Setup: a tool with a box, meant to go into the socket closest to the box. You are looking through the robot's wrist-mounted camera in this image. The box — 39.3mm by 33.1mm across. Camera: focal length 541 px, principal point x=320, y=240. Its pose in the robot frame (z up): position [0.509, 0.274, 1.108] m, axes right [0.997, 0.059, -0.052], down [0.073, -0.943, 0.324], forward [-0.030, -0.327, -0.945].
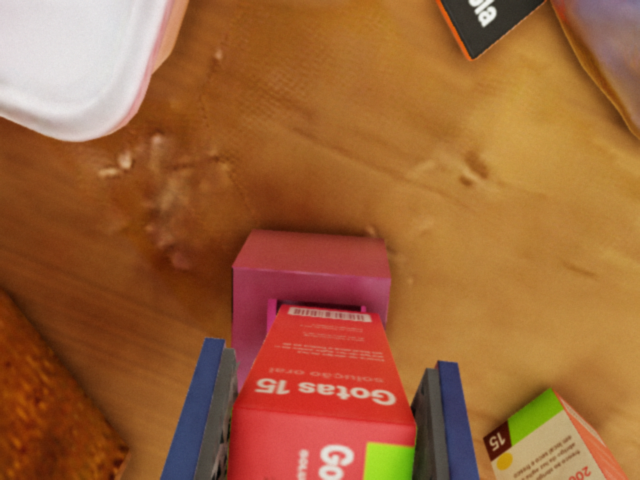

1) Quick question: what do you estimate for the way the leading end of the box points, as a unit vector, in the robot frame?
[-0.01, -0.24, -0.97]

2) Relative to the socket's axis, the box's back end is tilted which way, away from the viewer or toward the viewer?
Toward

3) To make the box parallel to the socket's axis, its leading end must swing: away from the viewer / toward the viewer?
Toward

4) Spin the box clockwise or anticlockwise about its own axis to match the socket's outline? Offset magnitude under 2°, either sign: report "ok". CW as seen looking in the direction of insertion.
ok

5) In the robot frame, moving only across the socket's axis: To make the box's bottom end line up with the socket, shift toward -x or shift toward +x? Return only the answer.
-x

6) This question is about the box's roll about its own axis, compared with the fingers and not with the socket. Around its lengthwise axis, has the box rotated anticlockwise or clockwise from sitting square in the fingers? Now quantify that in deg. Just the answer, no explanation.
Anticlockwise, 0.7°

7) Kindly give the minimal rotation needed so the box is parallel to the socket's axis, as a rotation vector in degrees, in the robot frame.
[14, 0, 0]

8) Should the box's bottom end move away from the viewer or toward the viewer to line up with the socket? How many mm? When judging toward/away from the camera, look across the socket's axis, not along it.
Away, 1 mm

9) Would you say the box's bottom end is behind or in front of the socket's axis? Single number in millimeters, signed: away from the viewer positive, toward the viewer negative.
-1

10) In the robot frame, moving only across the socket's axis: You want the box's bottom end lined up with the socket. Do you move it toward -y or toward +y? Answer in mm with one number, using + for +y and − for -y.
0

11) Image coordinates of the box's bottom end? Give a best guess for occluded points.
x=324, y=365

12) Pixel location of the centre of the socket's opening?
x=313, y=353

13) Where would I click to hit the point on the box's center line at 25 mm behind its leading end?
x=323, y=392

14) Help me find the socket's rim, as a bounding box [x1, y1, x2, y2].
[264, 298, 366, 405]

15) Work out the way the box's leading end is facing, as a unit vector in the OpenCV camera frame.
[0.03, -0.09, 1.00]

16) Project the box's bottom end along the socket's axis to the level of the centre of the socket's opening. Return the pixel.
x=325, y=353

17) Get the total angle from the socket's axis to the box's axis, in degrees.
13.7°
